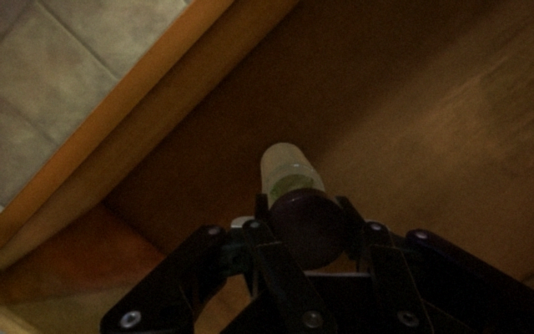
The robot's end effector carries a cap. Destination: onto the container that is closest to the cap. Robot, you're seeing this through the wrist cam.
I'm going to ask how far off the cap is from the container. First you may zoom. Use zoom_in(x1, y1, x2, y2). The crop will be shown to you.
zoom_in(230, 140, 370, 280)
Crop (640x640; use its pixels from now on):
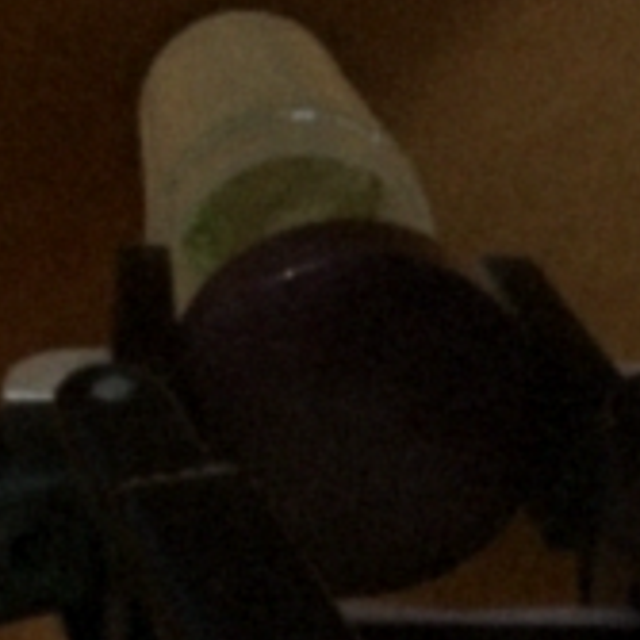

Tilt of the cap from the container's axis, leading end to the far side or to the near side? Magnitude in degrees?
0°

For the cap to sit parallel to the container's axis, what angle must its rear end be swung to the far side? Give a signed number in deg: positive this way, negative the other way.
0

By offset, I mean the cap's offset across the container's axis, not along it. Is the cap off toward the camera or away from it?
away

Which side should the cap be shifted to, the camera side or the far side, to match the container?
The camera side, 6.9 mm.

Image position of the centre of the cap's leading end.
(341, 386)

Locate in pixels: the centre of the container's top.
(300, 274)

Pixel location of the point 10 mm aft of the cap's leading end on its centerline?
(355, 427)

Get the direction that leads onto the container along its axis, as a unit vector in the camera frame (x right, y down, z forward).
[-0.03, -0.27, 0.96]

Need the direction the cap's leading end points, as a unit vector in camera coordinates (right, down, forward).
[-0.03, -0.26, 0.96]

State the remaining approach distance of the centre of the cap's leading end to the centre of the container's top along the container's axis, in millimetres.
20.1 mm

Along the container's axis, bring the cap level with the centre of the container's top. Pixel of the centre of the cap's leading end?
(317, 317)
